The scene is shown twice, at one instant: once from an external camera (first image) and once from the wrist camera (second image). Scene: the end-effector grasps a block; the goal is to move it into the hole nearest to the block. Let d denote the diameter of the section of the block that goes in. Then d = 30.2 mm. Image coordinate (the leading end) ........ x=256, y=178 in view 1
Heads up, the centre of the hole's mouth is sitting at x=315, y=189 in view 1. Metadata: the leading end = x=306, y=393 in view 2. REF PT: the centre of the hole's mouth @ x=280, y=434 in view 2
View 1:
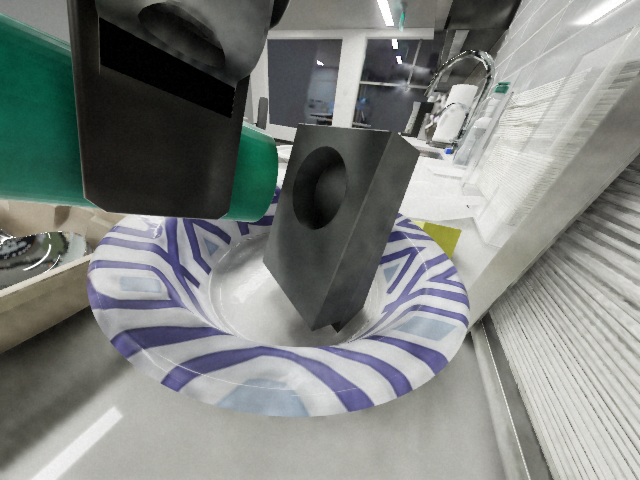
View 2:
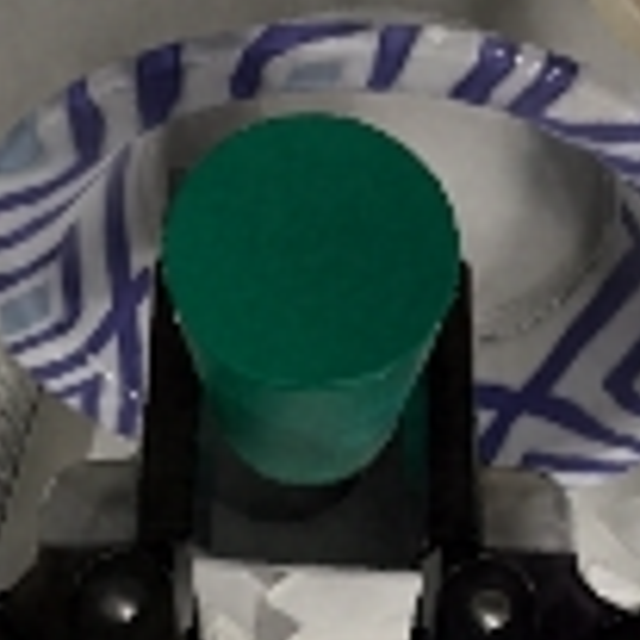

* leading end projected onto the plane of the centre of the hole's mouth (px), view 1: x=308, y=191
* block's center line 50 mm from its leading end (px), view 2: x=314, y=279
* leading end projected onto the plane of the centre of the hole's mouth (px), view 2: x=302, y=424
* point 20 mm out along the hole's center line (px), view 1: x=269, y=176

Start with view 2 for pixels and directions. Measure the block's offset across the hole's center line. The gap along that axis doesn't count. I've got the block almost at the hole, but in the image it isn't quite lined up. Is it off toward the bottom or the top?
top

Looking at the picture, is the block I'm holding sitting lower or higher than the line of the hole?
higher
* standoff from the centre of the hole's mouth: 22.4 mm
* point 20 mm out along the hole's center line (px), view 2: x=281, y=408
